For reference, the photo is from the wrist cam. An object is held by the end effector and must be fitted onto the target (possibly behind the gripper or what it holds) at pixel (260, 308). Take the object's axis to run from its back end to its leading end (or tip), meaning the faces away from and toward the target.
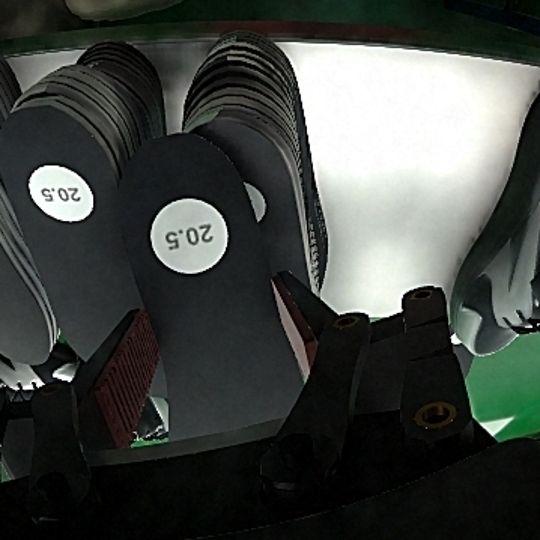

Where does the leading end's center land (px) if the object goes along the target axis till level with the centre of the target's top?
(240, 299)
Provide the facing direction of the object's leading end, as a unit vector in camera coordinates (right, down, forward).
[0.01, -0.18, 0.98]
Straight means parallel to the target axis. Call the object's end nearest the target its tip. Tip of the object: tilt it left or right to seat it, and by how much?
Right by 7°
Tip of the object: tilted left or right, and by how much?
Left by 7°
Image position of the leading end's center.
(234, 381)
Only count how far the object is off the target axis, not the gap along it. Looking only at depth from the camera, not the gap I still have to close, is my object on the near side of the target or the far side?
It's on the near side.
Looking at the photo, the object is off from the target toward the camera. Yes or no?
Yes
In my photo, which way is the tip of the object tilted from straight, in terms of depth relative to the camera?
Away from the camera
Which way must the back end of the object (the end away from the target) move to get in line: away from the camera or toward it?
Away from the camera
